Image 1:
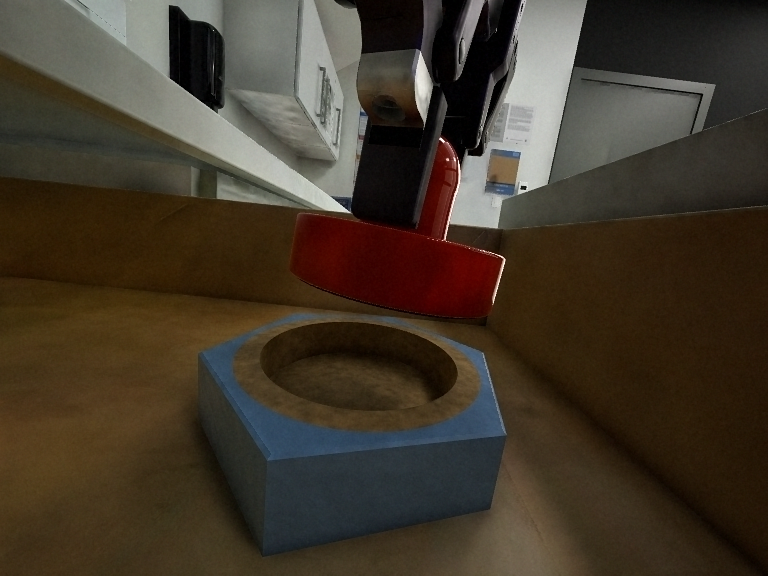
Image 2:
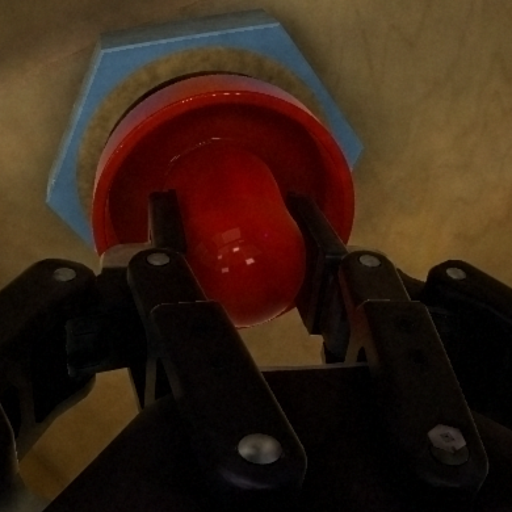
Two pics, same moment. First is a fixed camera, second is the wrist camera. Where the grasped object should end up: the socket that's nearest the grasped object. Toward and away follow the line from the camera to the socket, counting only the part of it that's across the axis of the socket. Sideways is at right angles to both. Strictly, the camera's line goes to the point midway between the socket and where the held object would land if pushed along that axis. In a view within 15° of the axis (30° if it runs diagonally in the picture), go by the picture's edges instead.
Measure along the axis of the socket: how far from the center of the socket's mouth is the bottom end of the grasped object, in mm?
27.5 mm

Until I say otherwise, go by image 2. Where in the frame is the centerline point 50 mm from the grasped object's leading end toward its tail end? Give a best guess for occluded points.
[246, 280]

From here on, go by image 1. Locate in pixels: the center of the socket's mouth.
[362, 351]

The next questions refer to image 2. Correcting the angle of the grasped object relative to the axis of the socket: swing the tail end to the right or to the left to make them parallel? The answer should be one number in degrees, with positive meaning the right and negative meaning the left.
1

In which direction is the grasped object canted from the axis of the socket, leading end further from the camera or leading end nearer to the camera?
Further

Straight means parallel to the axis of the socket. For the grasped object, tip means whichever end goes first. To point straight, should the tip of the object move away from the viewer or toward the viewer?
toward

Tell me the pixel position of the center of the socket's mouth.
[209, 175]

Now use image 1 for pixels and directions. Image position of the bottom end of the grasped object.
[389, 287]

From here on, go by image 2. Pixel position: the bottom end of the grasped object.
[217, 194]

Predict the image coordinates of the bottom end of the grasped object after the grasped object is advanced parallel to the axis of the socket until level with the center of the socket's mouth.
[203, 156]

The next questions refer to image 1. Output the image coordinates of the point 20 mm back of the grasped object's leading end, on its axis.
[400, 236]

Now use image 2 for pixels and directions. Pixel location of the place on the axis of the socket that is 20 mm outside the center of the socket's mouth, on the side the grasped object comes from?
[219, 203]

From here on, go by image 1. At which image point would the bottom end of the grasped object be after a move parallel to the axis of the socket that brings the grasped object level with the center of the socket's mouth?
[381, 354]

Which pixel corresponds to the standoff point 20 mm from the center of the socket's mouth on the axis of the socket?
[367, 303]

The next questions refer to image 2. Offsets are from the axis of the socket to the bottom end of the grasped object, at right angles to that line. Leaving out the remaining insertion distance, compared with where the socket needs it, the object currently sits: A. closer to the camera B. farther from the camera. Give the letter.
A

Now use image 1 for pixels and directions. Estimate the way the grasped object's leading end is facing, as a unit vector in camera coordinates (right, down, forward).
[-0.21, 0.96, 0.16]

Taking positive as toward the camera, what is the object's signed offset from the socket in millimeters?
+0.7 mm

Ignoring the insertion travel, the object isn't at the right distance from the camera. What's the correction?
Move it farther from the camera.

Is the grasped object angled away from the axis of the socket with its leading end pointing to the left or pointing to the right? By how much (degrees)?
Left, 5°

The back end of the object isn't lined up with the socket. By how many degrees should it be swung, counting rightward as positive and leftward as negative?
-5°
